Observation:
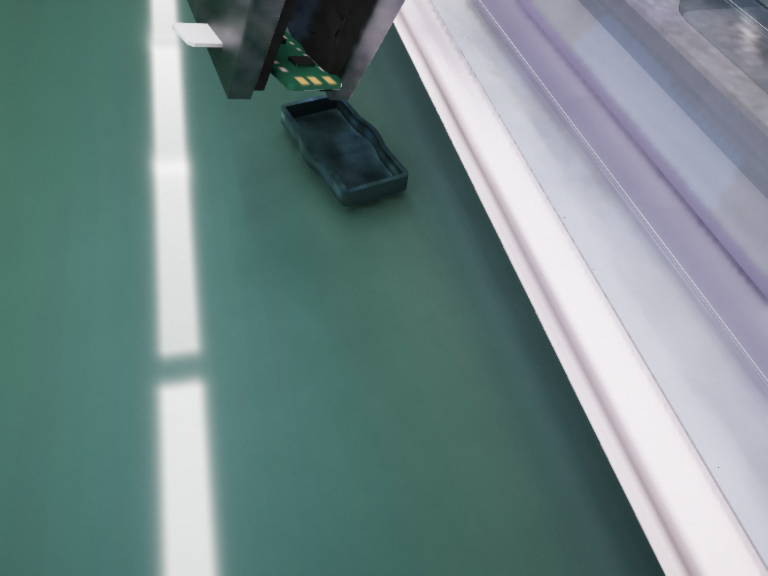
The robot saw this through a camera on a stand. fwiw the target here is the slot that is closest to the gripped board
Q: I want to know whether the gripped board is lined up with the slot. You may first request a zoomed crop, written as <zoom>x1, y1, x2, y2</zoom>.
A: <zoom>50, 0, 420, 370</zoom>
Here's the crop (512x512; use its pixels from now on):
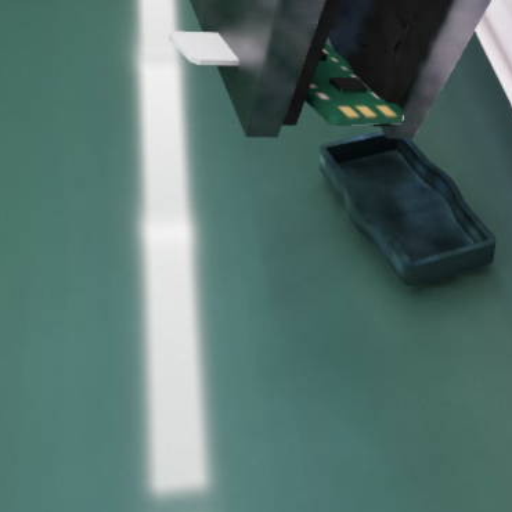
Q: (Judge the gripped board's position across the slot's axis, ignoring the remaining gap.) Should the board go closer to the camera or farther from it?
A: Farther
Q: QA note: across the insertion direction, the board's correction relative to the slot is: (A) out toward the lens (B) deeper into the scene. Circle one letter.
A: B
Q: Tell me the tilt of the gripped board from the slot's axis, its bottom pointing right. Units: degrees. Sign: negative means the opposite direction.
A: -12
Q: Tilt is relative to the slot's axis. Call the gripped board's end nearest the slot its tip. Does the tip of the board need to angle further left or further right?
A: Further right
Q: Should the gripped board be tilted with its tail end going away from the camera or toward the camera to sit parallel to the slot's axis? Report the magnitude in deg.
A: Toward, 8 deg
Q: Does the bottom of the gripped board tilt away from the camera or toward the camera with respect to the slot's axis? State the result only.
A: Toward
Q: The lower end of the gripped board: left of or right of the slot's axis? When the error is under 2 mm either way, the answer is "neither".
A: Left
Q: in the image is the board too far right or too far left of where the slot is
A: too far left
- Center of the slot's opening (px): (404, 192)
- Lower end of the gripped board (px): (311, 72)
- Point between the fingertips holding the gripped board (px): (304, 63)
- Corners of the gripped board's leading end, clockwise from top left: (222, 23), (295, 26), (406, 123), (331, 126)
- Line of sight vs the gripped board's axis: 69 deg
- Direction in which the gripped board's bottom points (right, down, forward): [-0.27, 0.75, 0.60]
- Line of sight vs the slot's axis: 54 deg
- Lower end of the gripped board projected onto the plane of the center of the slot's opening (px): (318, 221)
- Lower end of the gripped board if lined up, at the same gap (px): (409, 46)
